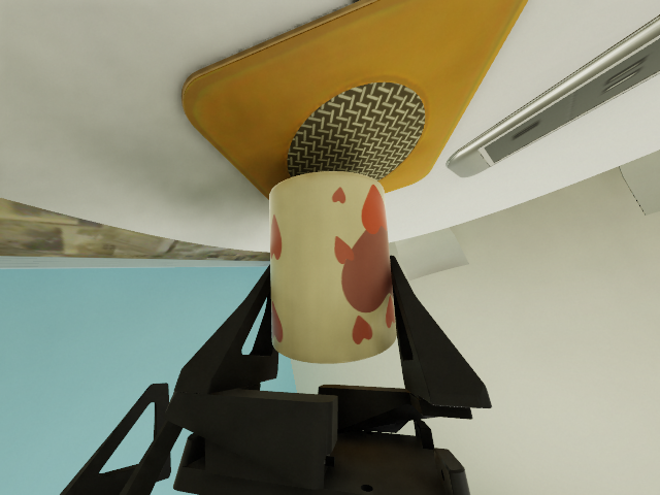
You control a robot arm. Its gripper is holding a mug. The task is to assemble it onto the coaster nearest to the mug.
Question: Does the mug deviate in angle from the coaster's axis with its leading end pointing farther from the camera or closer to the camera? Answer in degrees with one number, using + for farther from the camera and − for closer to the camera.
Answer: -8

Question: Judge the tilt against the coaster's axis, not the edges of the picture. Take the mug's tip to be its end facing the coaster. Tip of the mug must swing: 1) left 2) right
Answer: 1

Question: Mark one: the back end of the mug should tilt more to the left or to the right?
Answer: right
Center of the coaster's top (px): [354, 157]
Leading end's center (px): [326, 194]
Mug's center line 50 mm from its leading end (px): [330, 263]
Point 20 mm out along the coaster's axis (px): [363, 180]
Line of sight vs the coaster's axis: 54 degrees
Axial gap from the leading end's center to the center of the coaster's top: 21 mm
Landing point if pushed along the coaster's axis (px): [319, 171]
